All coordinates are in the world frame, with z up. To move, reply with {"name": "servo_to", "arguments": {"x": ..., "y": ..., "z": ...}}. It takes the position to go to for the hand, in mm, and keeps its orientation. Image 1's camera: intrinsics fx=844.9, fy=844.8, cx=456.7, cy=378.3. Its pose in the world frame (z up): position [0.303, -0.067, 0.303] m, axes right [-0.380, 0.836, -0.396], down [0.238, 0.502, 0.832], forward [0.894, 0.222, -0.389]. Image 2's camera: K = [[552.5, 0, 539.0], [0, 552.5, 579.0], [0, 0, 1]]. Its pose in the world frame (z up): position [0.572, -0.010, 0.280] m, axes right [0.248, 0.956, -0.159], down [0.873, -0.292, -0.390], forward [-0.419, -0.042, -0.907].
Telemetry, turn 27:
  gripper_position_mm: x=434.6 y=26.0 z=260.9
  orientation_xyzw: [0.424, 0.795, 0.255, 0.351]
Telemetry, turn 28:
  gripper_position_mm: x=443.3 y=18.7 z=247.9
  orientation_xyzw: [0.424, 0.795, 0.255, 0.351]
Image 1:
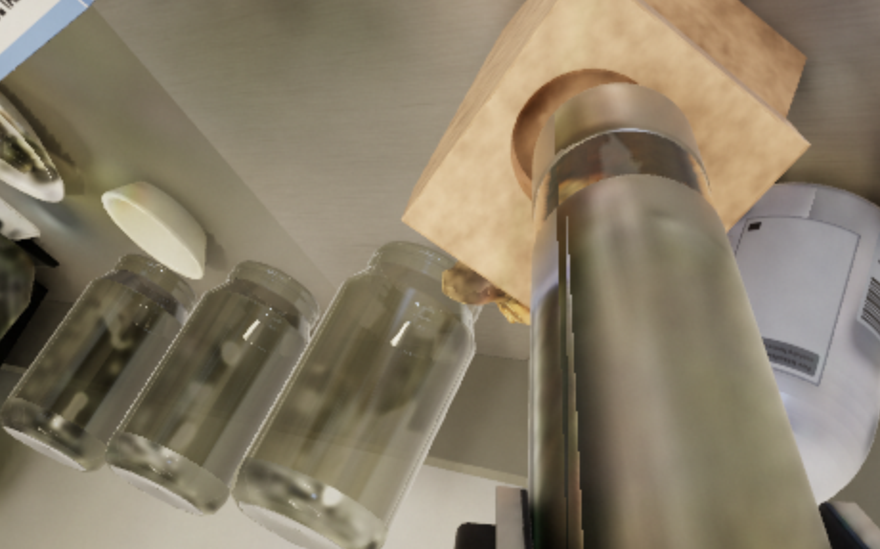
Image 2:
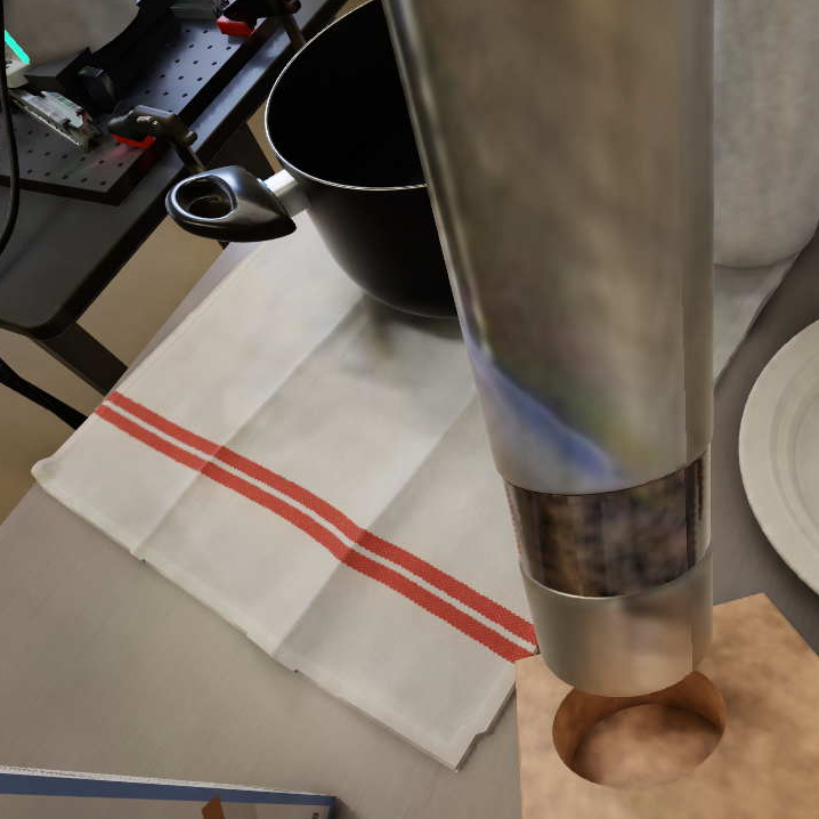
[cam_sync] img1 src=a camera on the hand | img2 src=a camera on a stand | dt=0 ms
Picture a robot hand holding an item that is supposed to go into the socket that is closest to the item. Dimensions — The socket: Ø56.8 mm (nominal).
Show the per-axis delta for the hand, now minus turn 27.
x=8.7 y=-7.3 z=-13.0

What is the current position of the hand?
x=443.3 y=18.7 z=247.9

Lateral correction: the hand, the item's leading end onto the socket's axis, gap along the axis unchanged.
{"name": "servo_to", "arguments": {"x": 449.3, "y": 15.2, "z": 252.4}}

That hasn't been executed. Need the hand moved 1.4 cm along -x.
{"name": "servo_to", "arguments": {"x": 429.3, "y": 18.7, "z": 247.9}}
